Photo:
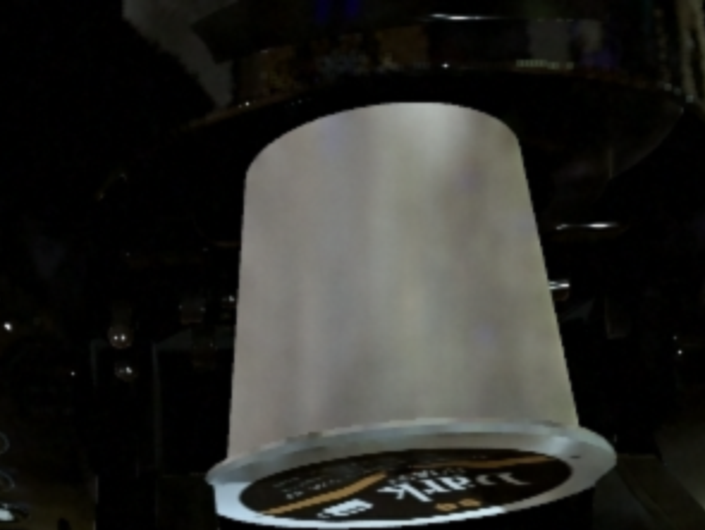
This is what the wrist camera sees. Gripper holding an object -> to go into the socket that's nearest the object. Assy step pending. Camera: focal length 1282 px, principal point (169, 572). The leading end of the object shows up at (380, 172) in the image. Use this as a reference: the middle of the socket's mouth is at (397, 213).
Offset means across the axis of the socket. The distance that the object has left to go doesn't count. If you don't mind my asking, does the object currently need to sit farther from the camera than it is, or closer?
farther

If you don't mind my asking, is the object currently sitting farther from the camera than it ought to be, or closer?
closer

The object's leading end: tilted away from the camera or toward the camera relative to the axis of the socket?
away

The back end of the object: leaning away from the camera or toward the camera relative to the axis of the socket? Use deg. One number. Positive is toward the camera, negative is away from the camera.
5

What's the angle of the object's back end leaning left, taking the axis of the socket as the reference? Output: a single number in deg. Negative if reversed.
-1

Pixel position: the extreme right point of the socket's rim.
(553, 195)

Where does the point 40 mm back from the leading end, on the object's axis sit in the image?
(401, 465)

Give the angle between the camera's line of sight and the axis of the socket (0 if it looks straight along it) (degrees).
71°

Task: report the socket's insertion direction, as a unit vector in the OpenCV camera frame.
[-0.05, -1.00, 0.07]

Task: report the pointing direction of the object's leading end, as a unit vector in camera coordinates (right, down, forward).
[-0.04, -0.99, 0.16]

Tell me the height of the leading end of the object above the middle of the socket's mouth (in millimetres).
4 mm

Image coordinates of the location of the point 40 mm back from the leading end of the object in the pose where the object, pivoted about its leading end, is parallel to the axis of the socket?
(399, 470)

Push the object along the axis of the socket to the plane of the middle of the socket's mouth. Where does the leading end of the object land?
(378, 141)
